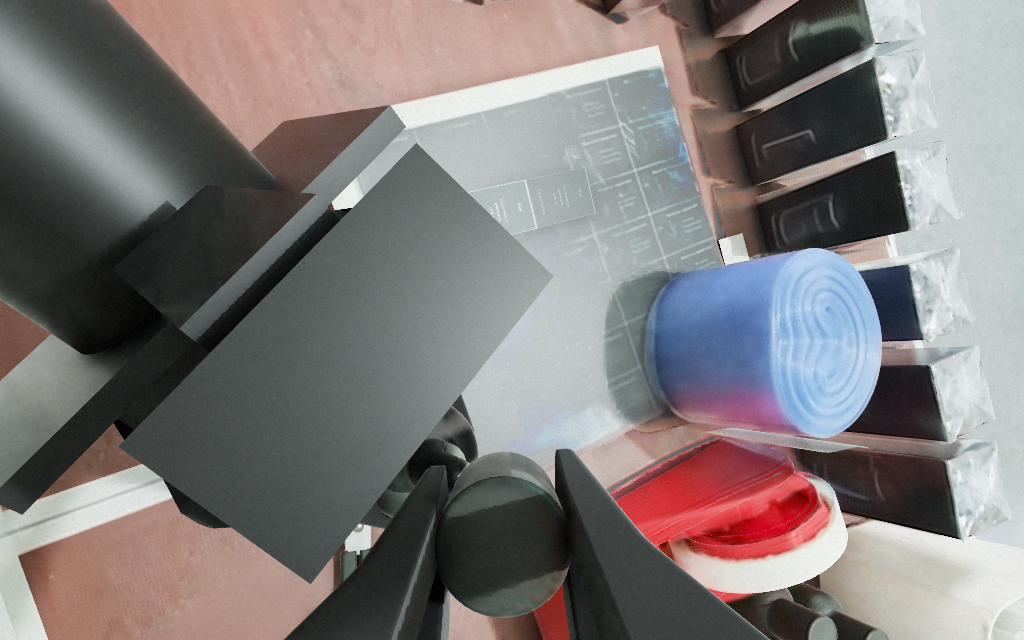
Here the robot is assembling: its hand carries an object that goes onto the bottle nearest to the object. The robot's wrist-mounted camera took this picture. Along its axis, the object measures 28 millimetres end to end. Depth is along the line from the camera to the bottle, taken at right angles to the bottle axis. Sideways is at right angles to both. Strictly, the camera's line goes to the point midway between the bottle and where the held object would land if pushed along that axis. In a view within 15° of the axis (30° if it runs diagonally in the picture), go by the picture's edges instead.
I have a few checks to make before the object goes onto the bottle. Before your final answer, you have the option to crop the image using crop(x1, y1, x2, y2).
crop(370, 330, 680, 640)
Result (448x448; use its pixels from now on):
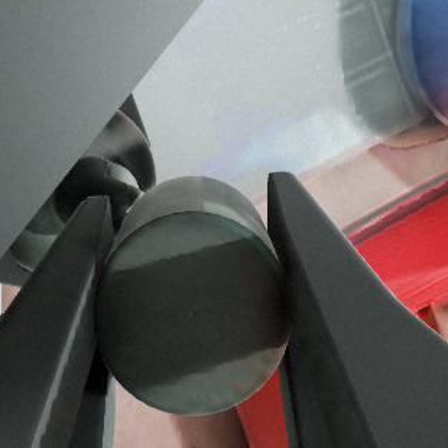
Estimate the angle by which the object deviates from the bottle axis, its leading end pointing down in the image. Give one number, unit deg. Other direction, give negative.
-11
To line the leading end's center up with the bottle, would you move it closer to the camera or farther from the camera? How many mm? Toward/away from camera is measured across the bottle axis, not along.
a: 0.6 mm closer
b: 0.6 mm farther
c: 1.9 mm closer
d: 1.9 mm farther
a
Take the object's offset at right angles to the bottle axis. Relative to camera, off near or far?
Far
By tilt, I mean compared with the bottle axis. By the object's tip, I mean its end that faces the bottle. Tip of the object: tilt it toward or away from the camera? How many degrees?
Toward, 20°
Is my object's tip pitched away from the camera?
Yes.
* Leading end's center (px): (192, 252)
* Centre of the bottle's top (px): (124, 212)
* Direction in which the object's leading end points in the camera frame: [-0.01, 0.08, 1.00]
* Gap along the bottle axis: 28.7 mm
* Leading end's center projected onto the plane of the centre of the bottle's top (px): (127, 215)
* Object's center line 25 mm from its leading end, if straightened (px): (279, 302)
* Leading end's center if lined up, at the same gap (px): (189, 249)
